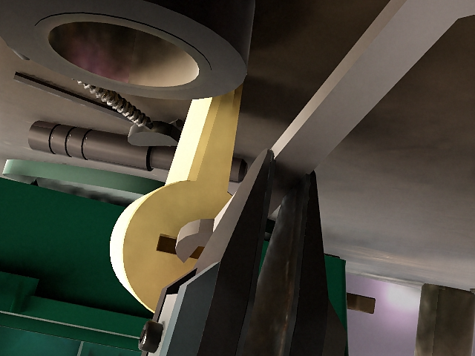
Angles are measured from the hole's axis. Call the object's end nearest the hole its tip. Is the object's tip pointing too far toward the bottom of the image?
Yes
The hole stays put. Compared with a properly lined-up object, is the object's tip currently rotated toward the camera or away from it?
The tip is rotated 3° toward the camera.
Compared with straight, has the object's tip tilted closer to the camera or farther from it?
Closer to the camera.
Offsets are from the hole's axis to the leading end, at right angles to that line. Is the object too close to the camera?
No.
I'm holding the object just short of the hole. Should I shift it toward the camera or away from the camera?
I should shift it toward the camera.
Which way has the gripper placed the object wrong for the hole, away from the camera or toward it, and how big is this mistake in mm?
Away from the camera, 2 mm.
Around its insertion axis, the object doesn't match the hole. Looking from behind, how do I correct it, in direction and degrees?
Counter-clockwise by 6°
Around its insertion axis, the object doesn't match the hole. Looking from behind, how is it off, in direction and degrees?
Clockwise by 6°
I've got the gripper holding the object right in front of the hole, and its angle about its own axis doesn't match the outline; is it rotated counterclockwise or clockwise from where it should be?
It's rotated 6° clockwise from where it should be.
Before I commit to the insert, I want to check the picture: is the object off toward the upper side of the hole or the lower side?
It's off toward the lower side in the picture.
